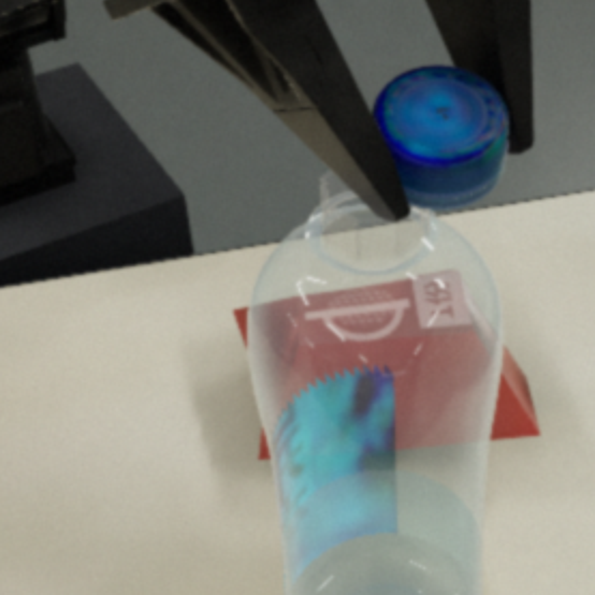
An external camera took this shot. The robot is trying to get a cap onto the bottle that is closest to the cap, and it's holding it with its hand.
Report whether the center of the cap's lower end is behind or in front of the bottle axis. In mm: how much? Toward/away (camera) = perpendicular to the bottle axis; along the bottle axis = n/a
Behind, 3.7 mm
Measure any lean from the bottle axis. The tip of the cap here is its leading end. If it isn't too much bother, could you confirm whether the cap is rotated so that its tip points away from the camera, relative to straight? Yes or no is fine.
Yes
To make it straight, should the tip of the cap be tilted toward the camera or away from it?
The tip should be tilted 14° toward the camera.
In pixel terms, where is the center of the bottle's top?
(374, 188)
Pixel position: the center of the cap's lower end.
(437, 157)
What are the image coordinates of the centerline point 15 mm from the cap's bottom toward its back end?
(440, 114)
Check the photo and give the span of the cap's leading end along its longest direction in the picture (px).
135 px
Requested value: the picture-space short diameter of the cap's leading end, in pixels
104 px
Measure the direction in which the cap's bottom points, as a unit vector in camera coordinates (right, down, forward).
[-0.04, 0.51, 0.86]
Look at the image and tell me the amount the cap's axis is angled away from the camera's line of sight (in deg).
40°
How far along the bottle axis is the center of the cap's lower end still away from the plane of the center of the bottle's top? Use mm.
6.0 mm
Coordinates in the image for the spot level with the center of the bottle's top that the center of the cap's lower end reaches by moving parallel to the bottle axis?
(437, 178)
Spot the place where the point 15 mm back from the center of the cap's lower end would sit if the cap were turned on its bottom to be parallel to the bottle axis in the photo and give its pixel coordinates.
(438, 104)
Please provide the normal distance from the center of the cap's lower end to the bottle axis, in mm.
15.8 mm
